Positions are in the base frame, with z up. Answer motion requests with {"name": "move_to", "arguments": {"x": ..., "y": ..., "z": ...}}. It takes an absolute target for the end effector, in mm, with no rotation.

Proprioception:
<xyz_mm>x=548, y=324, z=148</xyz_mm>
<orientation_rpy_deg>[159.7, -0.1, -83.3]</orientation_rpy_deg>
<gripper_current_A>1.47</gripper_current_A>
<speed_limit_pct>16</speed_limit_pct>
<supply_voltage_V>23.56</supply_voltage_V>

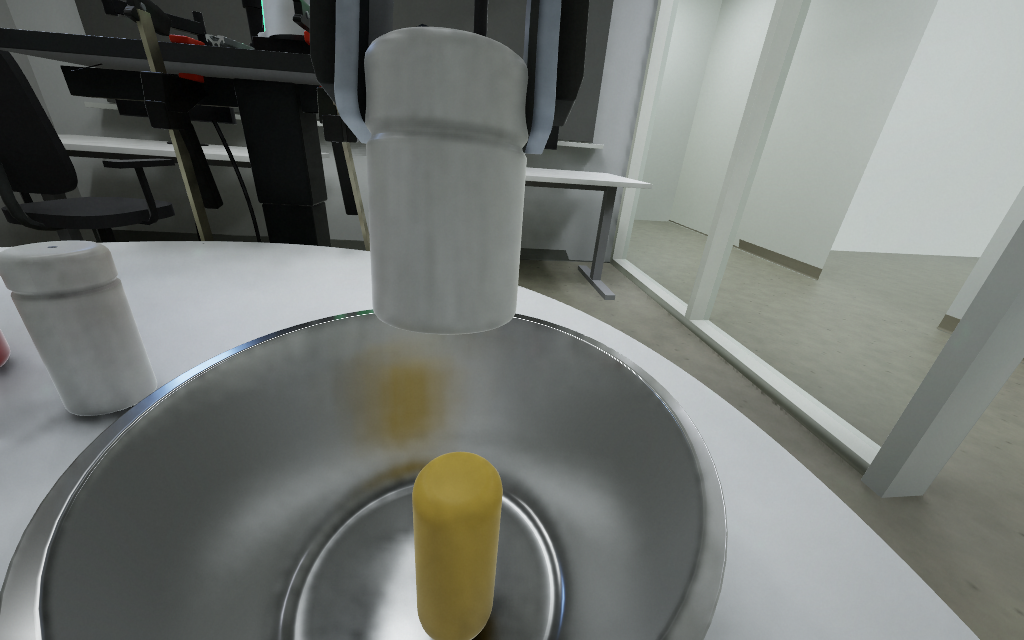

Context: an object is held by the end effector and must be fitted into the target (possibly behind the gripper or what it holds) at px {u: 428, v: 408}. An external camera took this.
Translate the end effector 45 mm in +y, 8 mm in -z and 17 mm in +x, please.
{"name": "move_to", "arguments": {"x": 565, "y": 369, "z": 140}}
